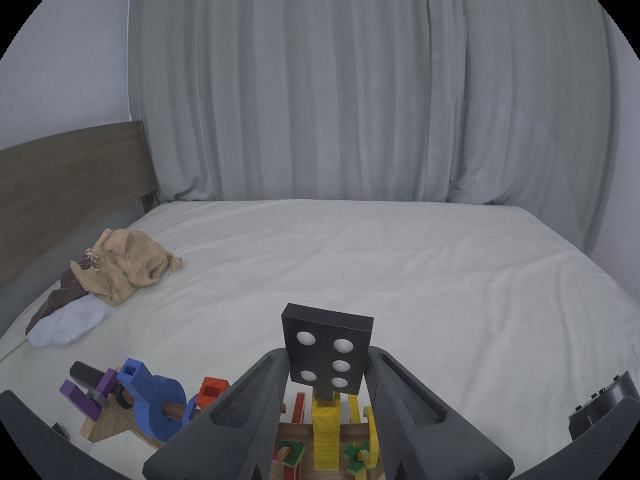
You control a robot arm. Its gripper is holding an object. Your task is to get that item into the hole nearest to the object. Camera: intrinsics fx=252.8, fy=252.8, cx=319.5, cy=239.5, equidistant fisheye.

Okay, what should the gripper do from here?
Twist the object 14° counterclockwise, as seen from its top. Then guide it straight in.
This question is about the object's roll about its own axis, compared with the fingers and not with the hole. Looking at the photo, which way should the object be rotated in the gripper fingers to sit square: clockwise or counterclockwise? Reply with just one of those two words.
counterclockwise
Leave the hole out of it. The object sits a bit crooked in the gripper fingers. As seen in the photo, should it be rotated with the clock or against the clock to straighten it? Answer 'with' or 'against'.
against
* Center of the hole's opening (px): (326, 400)
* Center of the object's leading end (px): (325, 398)
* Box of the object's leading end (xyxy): [317, 393, 333, 403]
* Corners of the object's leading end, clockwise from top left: (319, 393), (333, 396), (331, 403), (317, 399)
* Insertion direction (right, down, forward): [0.03, 0.90, 0.44]
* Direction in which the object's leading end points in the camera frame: [0.00, 0.89, 0.45]
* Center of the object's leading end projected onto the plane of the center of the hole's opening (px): (325, 401)
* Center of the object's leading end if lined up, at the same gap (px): (326, 397)
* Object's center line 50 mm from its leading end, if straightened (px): (322, 330)
